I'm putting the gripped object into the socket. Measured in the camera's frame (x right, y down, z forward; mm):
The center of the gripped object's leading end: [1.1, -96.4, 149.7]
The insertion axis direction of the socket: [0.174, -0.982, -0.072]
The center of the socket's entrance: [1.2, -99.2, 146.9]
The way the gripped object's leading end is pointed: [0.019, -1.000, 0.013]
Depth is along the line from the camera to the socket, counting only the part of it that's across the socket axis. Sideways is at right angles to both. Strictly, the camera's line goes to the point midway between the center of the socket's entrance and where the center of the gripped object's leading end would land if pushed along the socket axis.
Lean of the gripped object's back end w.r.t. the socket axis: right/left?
Right

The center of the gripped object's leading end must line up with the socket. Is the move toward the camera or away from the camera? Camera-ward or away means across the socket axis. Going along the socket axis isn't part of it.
Toward

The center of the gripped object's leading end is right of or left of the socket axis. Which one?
Right

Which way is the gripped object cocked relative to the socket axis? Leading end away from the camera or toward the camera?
Away
